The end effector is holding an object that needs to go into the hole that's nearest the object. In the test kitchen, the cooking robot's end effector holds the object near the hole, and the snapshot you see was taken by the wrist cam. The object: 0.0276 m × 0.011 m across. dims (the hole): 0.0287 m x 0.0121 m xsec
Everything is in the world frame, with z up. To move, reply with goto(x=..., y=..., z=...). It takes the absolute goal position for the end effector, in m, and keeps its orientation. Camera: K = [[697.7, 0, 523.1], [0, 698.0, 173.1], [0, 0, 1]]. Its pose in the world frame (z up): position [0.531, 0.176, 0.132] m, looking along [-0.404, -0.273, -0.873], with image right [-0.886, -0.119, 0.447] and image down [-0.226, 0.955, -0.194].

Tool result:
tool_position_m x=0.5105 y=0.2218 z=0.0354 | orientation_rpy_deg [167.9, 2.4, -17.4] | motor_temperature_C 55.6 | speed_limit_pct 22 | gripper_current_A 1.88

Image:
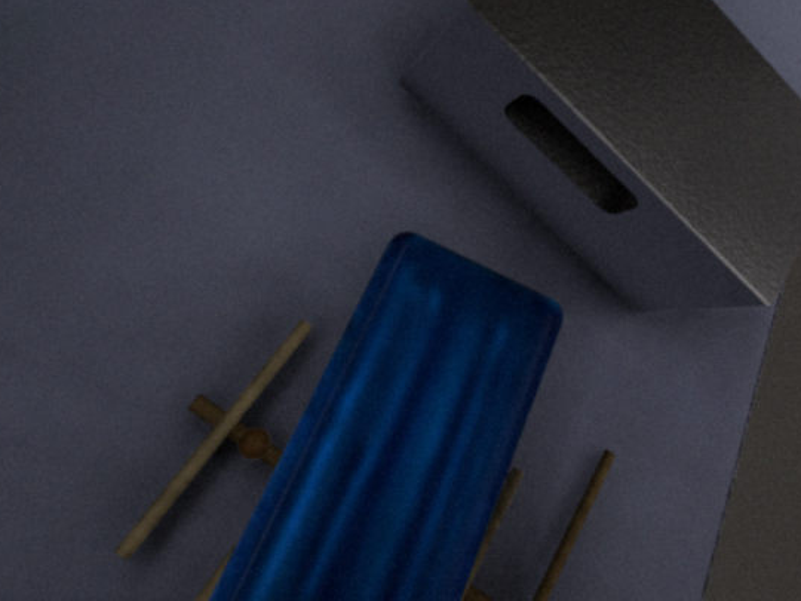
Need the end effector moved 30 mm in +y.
goto(x=0.5105, y=0.2518, z=0.0354)

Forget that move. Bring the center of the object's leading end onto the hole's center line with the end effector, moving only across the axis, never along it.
goto(x=0.5080, y=0.2233, z=0.0271)
